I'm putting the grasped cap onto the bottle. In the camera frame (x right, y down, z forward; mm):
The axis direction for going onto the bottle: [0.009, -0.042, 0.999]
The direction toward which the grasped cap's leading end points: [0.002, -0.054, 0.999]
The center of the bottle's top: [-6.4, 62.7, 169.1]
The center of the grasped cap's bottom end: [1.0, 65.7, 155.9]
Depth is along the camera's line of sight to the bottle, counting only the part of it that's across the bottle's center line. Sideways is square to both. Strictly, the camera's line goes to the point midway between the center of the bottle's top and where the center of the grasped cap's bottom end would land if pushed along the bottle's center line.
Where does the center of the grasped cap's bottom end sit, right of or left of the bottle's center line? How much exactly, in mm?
7.6 mm right
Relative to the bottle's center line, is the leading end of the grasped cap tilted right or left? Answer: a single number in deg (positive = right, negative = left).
0
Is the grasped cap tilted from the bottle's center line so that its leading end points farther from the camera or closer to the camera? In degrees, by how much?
1° closer
